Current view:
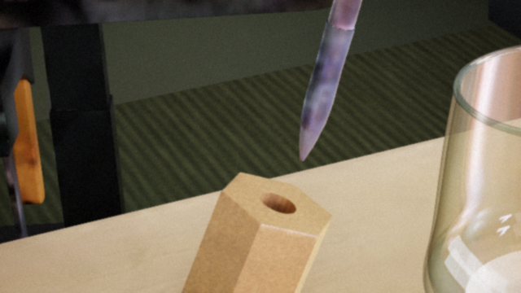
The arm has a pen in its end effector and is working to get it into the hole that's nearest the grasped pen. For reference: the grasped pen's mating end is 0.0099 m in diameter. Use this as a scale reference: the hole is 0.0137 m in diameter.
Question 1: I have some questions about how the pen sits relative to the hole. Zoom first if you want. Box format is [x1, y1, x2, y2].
[210, 50, 420, 260]
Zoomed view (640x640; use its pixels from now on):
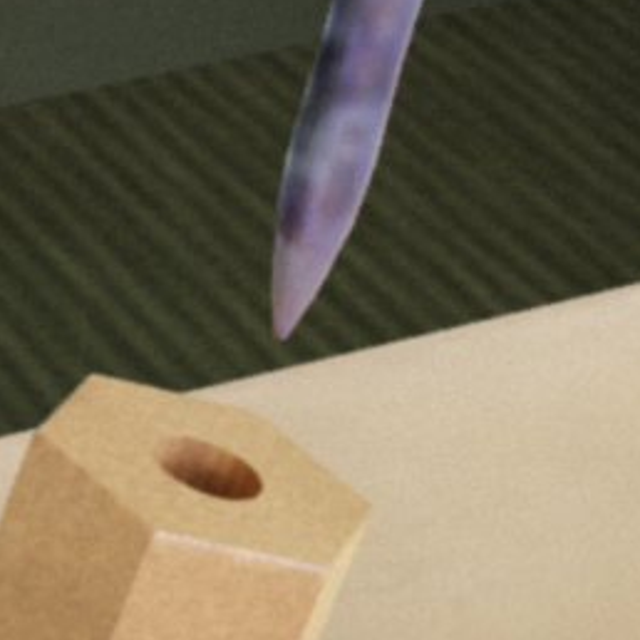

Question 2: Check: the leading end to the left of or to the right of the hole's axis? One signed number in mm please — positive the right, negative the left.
1.9

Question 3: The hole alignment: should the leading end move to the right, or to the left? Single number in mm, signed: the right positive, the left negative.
-1.9

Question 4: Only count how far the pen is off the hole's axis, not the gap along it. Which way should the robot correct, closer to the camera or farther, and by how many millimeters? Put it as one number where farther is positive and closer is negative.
-6.2 mm

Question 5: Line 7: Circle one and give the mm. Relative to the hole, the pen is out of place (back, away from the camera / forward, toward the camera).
Back, away from the camera, 6.2 mm

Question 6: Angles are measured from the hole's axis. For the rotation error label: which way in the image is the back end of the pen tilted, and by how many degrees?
Left, 5.8°

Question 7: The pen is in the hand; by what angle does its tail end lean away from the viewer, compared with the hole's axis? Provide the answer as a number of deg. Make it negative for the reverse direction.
0.3

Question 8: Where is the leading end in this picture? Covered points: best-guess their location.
(279, 336)

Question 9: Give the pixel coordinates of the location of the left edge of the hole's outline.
(151, 444)

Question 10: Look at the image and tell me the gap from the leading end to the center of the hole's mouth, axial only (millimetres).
15.8 mm

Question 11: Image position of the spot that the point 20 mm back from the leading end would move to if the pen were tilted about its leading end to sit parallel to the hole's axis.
(342, 183)

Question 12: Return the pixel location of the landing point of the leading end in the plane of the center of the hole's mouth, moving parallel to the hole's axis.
(231, 454)
